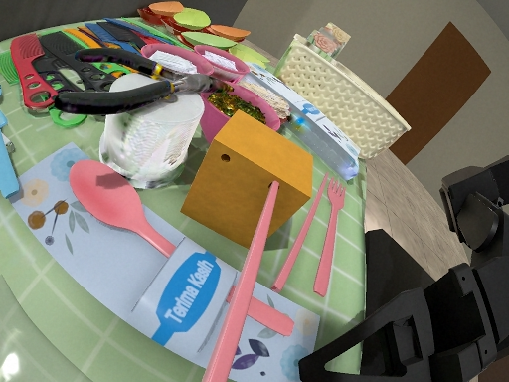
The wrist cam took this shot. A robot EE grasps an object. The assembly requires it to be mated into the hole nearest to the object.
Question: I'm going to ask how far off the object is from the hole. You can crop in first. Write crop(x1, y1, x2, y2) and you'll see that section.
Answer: crop(220, 150, 320, 250)
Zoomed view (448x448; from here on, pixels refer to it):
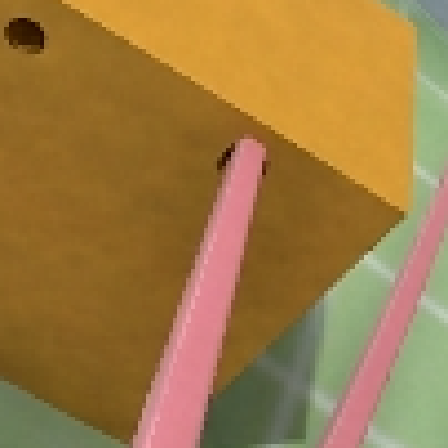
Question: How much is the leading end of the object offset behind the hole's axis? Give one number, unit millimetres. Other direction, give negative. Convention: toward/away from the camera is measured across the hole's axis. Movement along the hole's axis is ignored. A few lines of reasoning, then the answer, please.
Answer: Leading end at [249, 150], hole at [242, 166]
Gap along the axis ≈ 0.3 mm
Pushed straight in, it lands at [250, 148]
Its miss has a component of 18.7 px toward the viewer
Scale that way ≈ 7.21 px/mm
Offset = 18.7 / 7.21 = 2.6 mm
So: -2.6
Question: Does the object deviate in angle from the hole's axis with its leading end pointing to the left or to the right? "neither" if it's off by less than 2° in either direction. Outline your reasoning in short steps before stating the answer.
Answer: Leading end at [249, 150]
30 mm back along its center line: [190, 353]
If it were straight, that would be at [198, 356]
The difference has a component of 8.1 px to the left
At about 11.44 px/mm, that's 8.1 / 11.44 = 0.7 mm
Its tail end leans asin(0.7 / 30) = 1° that way, so its leading end points to the right
So: neither
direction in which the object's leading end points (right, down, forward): [0.24, -0.61, 0.76]
